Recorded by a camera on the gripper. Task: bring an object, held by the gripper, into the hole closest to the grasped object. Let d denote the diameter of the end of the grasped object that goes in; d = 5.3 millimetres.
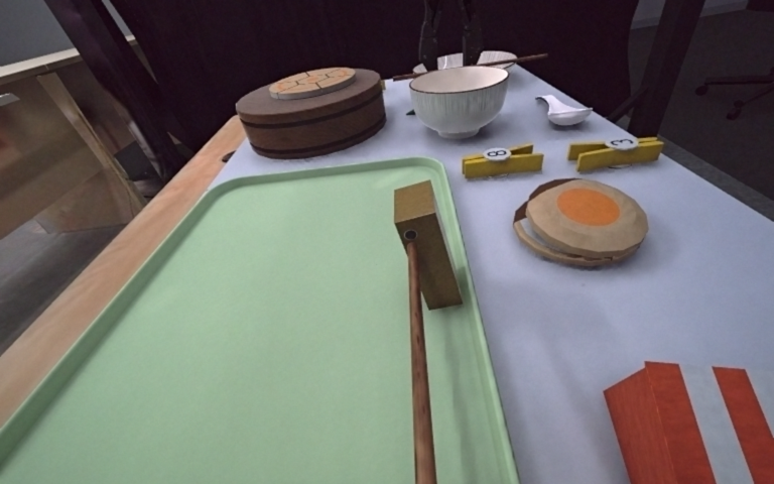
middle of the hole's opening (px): x=410, y=234
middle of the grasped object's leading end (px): x=412, y=245
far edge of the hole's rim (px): x=411, y=239
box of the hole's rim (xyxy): [405, 230, 416, 239]
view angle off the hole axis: 38°
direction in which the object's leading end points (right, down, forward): [0.03, -0.57, 0.82]
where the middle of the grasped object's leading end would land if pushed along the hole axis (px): x=412, y=243
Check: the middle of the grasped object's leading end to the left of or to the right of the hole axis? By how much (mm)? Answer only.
right, 0.5 mm
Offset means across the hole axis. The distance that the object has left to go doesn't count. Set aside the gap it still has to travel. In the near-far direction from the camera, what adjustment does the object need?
Move it nearer the camera.
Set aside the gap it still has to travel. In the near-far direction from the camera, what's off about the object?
It's too far from the camera.
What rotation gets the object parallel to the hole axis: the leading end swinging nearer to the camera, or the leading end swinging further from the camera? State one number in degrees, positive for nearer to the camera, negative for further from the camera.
4
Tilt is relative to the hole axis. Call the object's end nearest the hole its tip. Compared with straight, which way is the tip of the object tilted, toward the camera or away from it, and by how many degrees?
Away from the camera, 4°
